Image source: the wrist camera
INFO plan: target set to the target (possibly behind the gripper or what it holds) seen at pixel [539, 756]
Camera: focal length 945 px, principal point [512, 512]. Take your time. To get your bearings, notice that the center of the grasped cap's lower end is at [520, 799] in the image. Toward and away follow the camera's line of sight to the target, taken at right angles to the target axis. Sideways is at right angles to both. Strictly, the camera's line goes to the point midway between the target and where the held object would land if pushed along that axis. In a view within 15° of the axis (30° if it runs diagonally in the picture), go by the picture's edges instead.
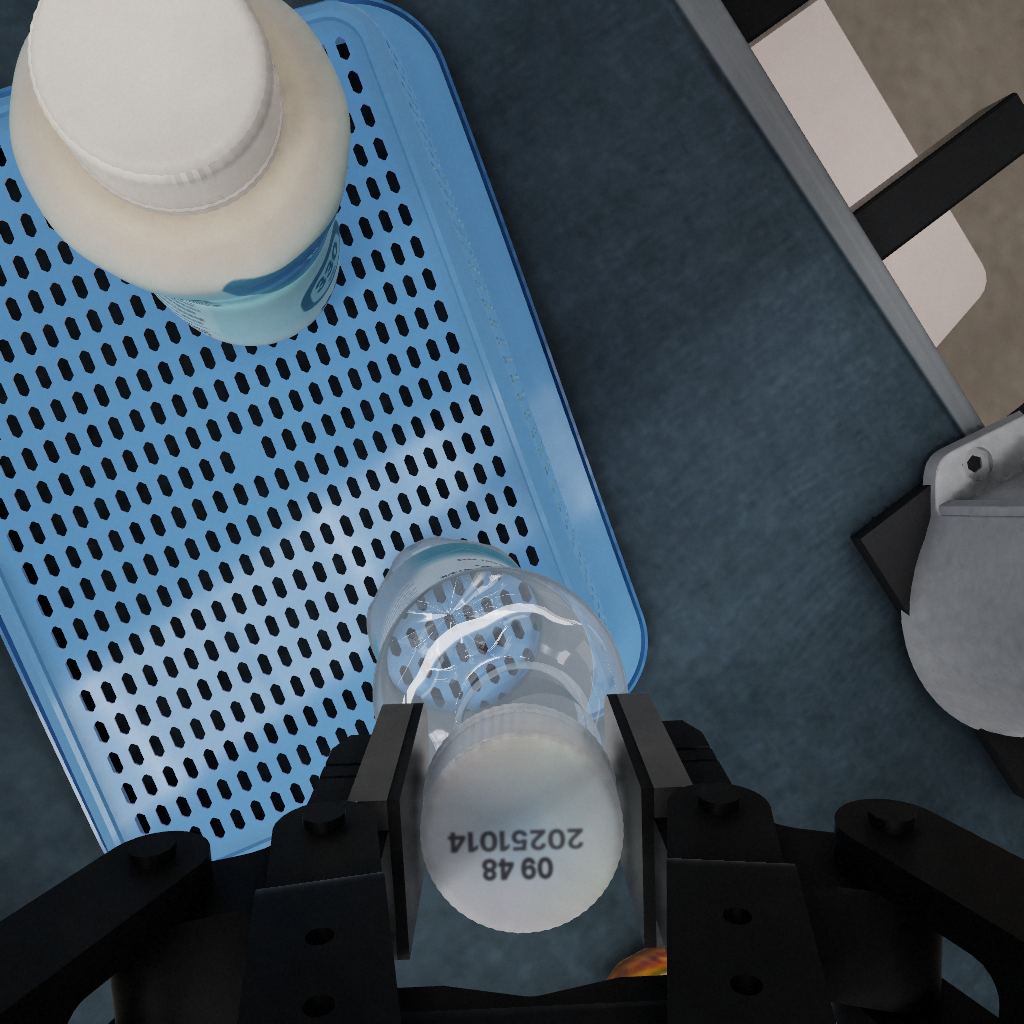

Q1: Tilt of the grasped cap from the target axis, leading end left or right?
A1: Right
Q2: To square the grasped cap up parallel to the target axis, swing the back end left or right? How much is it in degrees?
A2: Right, 8°
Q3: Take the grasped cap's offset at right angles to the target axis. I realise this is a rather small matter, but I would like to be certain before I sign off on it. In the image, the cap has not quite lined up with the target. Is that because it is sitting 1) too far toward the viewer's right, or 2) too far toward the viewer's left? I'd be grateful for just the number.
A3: 2
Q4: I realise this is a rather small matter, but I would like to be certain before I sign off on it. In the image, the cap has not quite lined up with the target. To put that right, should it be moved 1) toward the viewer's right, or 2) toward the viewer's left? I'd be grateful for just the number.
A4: 1
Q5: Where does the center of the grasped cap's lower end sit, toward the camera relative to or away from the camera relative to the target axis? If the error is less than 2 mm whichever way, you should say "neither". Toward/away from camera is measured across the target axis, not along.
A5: Toward
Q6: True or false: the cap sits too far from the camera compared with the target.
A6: False
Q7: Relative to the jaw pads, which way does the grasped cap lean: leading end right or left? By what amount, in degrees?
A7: 0°
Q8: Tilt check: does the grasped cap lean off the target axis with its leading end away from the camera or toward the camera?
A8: Away
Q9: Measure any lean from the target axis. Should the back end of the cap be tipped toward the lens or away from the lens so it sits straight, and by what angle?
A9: Away from the lens, 6°
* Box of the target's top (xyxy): [476, 693, 602, 819]
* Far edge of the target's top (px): [570, 810]
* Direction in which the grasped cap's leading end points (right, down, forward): [0.00, -0.04, 1.00]
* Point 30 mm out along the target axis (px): [577, 816]
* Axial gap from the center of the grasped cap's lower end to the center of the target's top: 33 mm
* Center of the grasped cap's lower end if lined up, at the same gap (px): [582, 824]
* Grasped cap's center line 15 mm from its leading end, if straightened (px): [540, 838]
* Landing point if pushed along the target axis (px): [488, 735]
